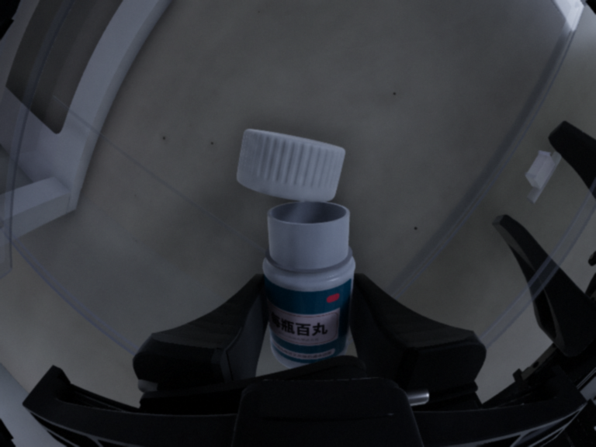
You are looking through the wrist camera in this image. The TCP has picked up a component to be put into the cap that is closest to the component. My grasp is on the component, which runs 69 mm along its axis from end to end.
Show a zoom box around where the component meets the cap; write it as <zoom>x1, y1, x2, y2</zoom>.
<zoom>200, 120, 460, 380</zoom>
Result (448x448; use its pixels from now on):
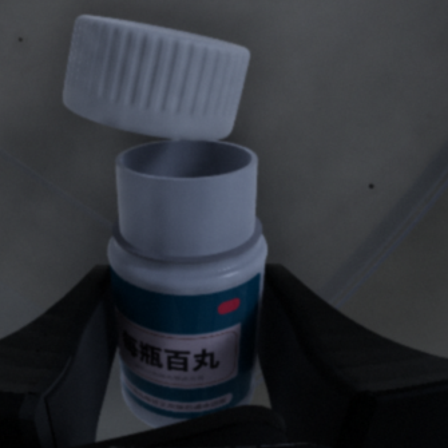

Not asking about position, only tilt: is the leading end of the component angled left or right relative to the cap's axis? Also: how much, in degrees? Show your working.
Leading end at x=186, y=156
50 mm back along its center line: x=187, y=340
If it were straight, that would be at x=144, y=335
The difference has a component of 42.8 px right
At about 3.79 px/mm, that's 42.8 / 3.79 = 11.3 mm
Its tail end leans asin(11.3 / 50) = 13° that way, so its leading end points left
Answer: left, 13 degrees

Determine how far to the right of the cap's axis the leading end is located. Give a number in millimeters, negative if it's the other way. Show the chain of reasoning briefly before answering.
Leading end at x=186, y=156, cap at x=147, y=113
Gap along the axis ≈ 8.0 mm
Pushed straight in, it lands at x=194, y=121
Its miss has a component of 47.7 px right
Scale that way ≈ 4.74 px/mm
Offset = 47.7 / 4.74 = 10.1 mm
Answer: 10.1

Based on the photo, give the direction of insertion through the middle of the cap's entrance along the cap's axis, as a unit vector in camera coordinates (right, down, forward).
[0.20, -0.92, -0.33]

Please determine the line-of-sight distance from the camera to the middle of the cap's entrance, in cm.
9.9 cm

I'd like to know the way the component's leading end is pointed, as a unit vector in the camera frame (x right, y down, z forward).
[-0.02, -0.95, -0.33]

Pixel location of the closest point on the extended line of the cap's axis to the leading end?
x=140, y=149
